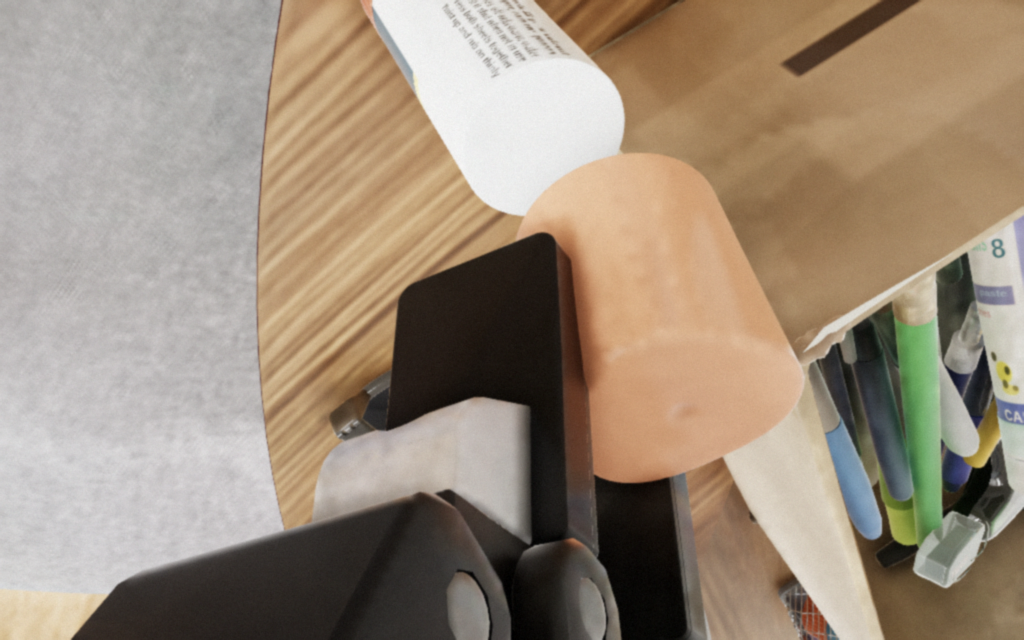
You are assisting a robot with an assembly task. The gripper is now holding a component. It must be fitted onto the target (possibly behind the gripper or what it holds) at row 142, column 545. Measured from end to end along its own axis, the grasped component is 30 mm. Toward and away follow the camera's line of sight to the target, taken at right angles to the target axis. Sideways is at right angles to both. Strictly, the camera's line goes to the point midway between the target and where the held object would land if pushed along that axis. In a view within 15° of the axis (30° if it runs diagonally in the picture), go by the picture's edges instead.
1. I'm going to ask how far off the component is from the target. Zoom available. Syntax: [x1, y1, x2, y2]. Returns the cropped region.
[390, 0, 950, 560]
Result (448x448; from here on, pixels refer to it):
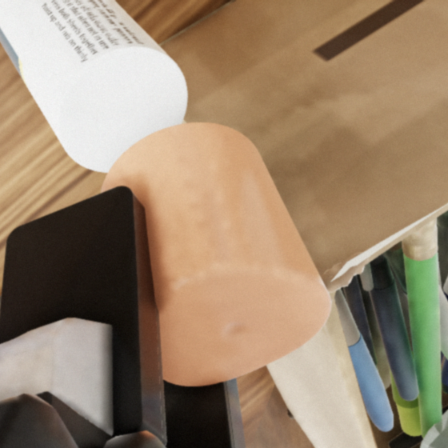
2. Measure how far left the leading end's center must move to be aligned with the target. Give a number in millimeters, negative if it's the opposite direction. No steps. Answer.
-0.3
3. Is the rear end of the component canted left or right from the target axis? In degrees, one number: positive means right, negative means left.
-11
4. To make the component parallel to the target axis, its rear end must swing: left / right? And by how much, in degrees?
11 deg right
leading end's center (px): x=181, y=190
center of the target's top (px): x=124, y=113
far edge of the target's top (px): x=157, y=156
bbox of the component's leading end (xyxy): [99, 120, 262, 249]
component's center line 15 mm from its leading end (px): x=205, y=254
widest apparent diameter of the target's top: 141 px
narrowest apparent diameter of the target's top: 114 px
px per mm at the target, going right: 5.3
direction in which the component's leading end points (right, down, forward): [-0.17, -0.71, 0.68]
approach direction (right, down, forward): [-0.34, -0.61, 0.72]
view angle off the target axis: 36 deg
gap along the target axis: 26.9 mm
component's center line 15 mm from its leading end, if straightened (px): x=223, y=244
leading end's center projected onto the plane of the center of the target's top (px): x=122, y=114
